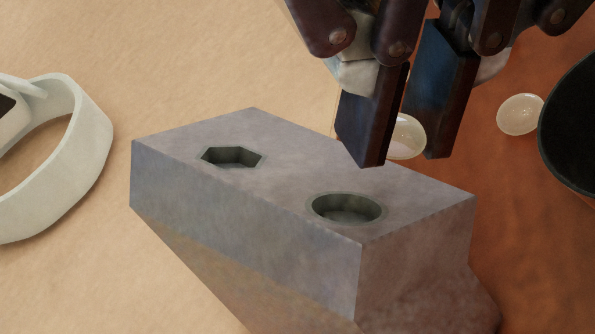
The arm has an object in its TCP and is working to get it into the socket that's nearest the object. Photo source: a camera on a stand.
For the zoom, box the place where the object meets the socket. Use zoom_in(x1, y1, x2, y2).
zoom_in(210, 60, 450, 300)
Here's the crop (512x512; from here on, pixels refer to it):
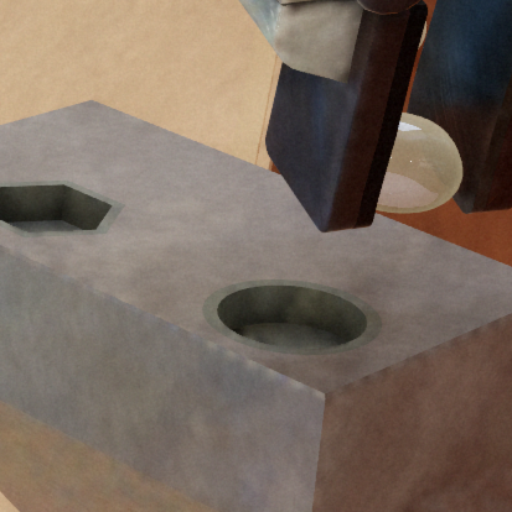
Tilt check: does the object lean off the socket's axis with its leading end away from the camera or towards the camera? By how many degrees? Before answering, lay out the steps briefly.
If it were straight, the object would be seen about 69° from end-on
It's seen about 61° from end-on
Its rear end leans 69 - 61 = 8° towards the camera, so its leading end points away from the camera
So: 8° away
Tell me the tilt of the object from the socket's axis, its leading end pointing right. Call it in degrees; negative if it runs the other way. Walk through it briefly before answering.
Leading end at [389, 188]
10 mm back along its center line: [400, 125]
If it were straight, that would be at [397, 121]
The difference has a component of 2.9 px right
At about 7.29 px/mm, that's 2.9 / 7.29 = 0.4 mm
Its rear end leans asin(0.4 / 10) = 2° that way, so its leading end points left
So: -2
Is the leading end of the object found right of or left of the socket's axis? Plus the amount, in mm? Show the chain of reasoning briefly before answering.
Leading end at [389, 188], socket at [292, 316]
Gap along the axis ≈ 20.8 mm
Pushed straight in, it lands at [372, 323]
Its miss has a component of 80.3 px right
Scale that way ≈ 7.03 px/mm
Offset = 80.3 / 7.03 = 11.4 mm
So: 11.4 mm right
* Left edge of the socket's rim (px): [216, 306]
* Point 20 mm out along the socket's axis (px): [306, 186]
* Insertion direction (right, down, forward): [-0.09, 0.92, 0.38]
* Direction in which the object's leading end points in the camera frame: [-0.11, 0.86, 0.50]
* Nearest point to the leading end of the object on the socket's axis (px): [307, 181]
